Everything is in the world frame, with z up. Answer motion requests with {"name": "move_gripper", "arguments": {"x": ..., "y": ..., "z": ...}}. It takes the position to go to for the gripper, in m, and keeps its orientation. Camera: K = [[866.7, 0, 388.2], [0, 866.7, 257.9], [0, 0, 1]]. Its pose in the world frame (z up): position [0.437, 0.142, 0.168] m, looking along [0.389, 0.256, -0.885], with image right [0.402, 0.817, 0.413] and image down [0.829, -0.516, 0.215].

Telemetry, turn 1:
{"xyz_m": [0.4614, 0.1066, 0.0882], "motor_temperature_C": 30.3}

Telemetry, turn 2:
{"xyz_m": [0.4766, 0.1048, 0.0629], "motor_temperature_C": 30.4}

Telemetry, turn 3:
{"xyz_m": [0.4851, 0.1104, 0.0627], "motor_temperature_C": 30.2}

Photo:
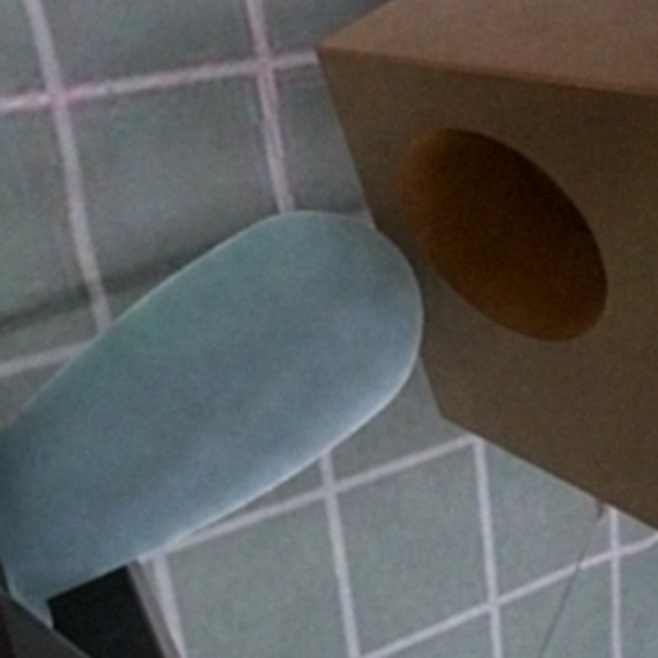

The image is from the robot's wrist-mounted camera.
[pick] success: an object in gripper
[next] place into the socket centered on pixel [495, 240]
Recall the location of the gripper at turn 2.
[0.4766, 0.1048, 0.0629]
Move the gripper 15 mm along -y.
{"name": "move_gripper", "arguments": {"x": 0.4851, "y": 0.0954, "z": 0.0627}}
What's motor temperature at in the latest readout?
30.2 C
